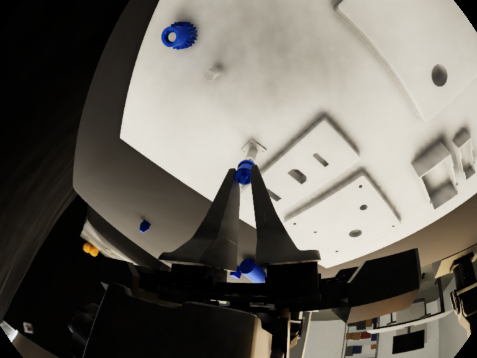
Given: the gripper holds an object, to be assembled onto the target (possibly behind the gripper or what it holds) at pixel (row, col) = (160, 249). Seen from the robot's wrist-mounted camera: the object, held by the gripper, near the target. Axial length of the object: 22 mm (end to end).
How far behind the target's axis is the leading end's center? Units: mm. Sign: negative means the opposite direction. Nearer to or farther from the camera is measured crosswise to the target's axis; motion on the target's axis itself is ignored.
-3.8
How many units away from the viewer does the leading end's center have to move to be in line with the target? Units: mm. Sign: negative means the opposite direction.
3.8
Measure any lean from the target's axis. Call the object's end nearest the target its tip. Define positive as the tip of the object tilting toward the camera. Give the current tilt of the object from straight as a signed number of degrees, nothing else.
-16
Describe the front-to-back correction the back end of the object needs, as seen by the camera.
Leaning away from the camera
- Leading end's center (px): (247, 168)
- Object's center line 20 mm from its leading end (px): (242, 180)
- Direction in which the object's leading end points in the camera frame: [0.18, -0.46, 0.87]
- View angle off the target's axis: 39°
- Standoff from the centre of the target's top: 14.4 mm
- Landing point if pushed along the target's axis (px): (251, 157)
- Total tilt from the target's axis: 16°
